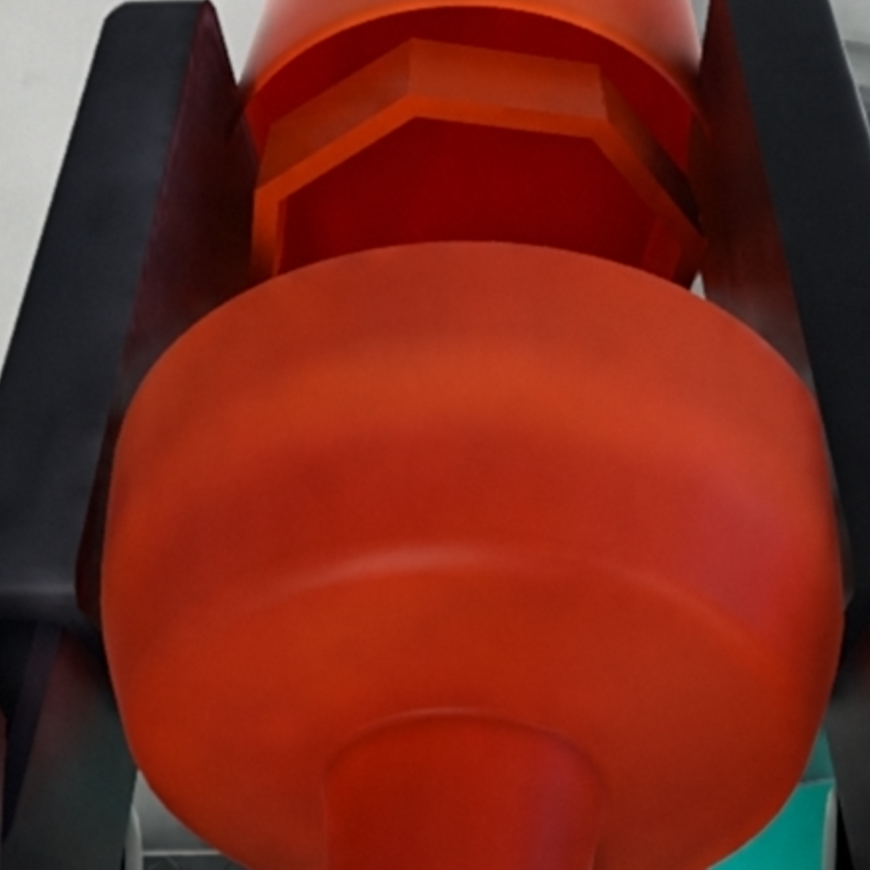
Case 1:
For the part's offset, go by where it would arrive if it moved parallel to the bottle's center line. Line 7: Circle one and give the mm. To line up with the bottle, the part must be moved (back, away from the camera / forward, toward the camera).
Back, away from the camera, 0.9 mm
